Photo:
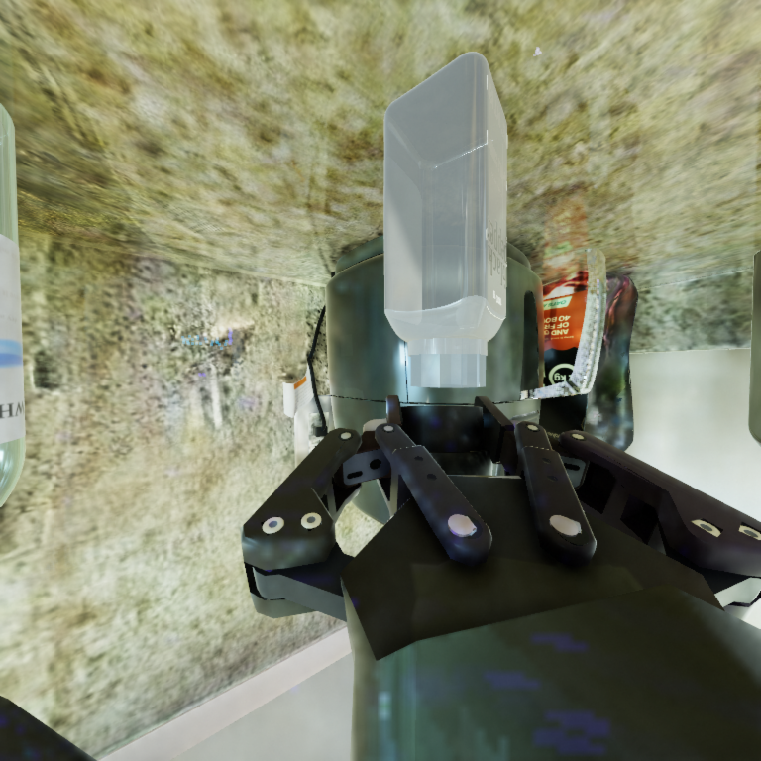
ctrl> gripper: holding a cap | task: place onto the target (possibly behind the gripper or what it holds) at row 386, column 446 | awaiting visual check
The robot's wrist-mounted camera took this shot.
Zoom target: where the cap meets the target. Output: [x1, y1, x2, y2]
[360, 350, 510, 500]
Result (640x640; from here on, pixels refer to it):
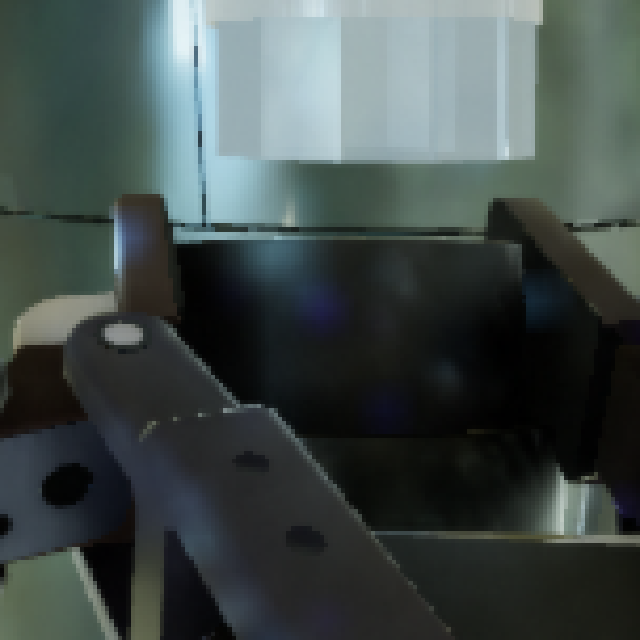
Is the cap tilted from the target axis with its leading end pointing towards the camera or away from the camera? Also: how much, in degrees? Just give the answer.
10 degrees away
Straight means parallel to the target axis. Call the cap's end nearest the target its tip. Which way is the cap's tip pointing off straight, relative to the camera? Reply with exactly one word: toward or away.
away
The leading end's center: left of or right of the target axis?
Left
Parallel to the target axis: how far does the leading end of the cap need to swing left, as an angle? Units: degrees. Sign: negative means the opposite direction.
-2
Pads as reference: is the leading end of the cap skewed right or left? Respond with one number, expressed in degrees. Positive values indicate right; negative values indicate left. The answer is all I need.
0
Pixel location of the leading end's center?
(335, 244)
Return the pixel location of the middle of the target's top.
(367, 154)
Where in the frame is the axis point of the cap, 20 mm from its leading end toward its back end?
(340, 397)
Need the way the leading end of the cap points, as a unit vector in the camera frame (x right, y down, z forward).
[0.00, -0.99, 0.15]
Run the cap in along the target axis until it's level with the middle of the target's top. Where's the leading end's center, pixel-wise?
(336, 153)
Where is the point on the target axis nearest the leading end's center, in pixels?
(367, 245)
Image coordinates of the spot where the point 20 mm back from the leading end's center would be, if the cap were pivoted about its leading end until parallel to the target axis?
(335, 392)
